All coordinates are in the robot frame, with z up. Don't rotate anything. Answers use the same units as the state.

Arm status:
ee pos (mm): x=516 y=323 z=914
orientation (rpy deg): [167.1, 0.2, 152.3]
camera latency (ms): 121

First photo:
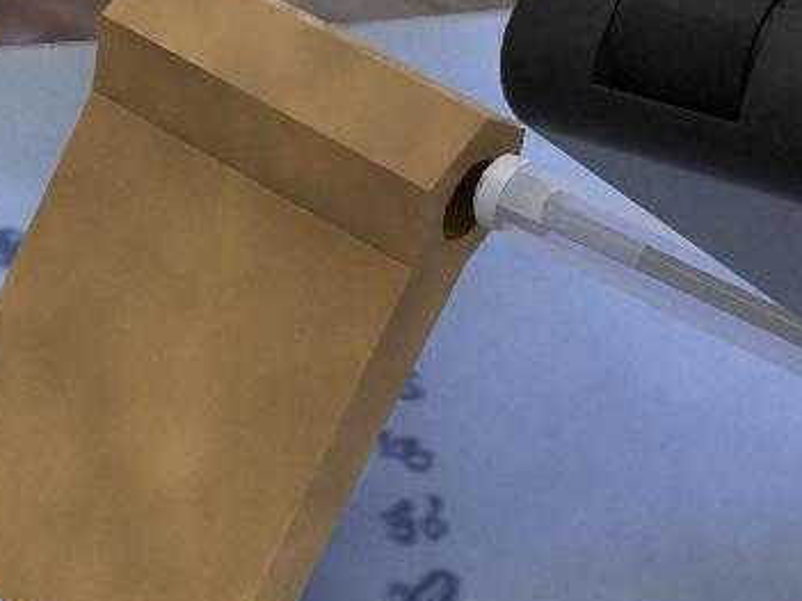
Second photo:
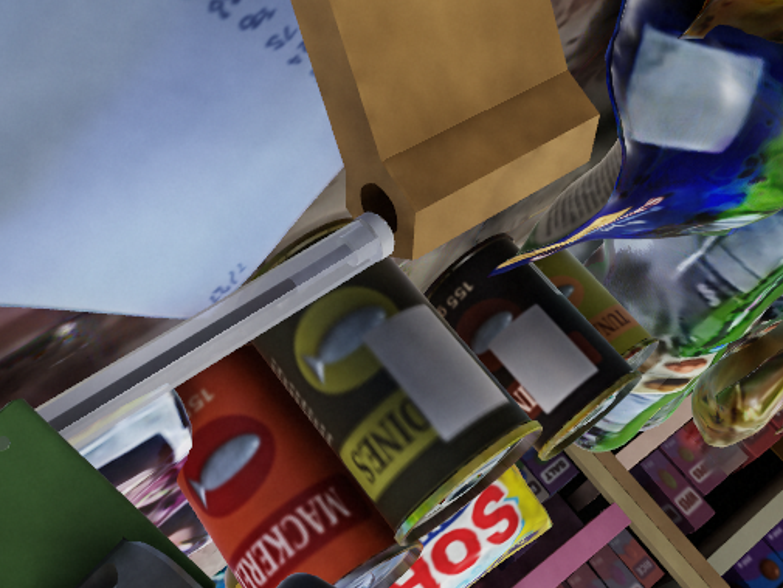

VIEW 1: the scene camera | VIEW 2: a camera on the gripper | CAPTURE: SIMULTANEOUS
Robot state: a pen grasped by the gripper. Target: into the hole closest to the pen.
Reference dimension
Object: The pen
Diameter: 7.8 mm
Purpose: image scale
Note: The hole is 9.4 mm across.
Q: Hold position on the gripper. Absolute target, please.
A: x=516 y=323 z=914
